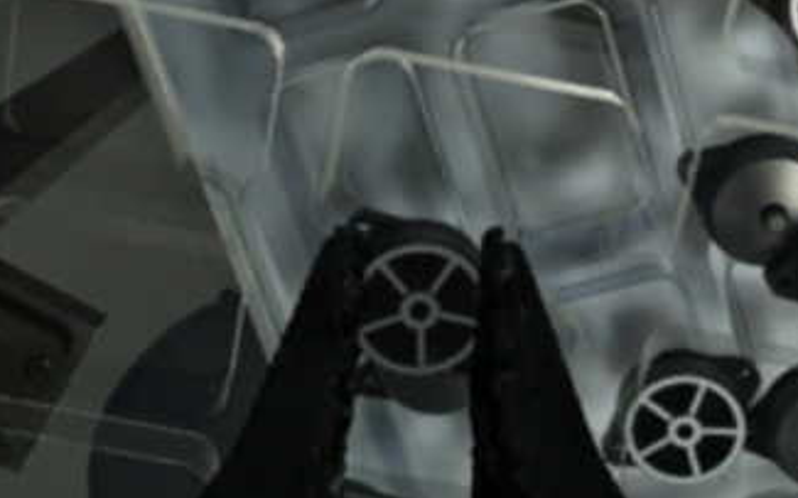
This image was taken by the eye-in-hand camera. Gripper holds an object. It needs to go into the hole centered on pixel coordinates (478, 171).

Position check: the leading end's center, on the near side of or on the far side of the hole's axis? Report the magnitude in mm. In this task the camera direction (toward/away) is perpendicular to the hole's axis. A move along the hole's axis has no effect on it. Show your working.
Leading end at (418, 288), hole at (478, 171)
Gap along the axis ≈ 8.7 mm
Pushed straight in, it lands at (423, 259)
Its miss has a component of 95.0 px to the far side
Scale that way ≈ 6.84 px/mm
Offset = 95.0 / 6.84 = 13.9 mm
So: Far side, 13.9 mm
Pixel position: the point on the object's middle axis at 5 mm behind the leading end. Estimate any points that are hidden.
(419, 305)
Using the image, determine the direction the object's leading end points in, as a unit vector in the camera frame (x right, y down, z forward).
[-0.08, -0.18, 0.98]
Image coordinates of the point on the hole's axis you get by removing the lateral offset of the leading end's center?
(476, 194)
